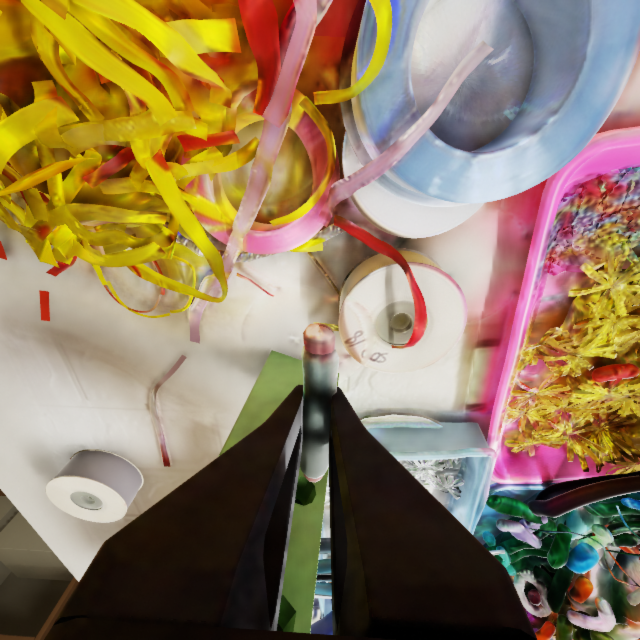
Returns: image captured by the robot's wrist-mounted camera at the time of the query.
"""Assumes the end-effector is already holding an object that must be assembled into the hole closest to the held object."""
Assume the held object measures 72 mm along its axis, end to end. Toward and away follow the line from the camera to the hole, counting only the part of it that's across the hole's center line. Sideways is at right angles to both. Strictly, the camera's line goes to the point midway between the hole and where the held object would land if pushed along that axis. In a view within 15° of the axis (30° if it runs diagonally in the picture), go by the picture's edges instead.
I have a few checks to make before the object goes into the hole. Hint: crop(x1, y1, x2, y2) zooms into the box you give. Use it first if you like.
crop(260, 370, 410, 520)
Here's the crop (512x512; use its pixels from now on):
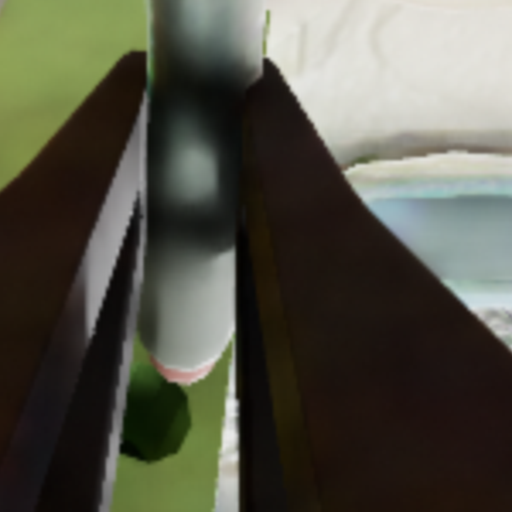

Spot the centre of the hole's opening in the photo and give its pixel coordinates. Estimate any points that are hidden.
(144, 410)

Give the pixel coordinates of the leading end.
(182, 363)

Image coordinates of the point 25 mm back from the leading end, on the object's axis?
(189, 218)

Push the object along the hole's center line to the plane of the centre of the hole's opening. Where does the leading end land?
(157, 412)

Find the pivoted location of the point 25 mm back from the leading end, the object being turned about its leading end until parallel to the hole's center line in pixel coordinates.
(249, 233)

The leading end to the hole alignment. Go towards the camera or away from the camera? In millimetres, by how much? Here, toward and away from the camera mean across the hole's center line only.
1 mm towards

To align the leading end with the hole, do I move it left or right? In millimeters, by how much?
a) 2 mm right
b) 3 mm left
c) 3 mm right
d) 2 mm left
d

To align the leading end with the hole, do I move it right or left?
left

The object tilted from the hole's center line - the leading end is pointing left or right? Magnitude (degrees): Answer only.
15° right

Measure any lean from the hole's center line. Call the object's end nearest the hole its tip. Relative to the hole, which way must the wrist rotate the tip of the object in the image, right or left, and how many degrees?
Left, 15 degrees
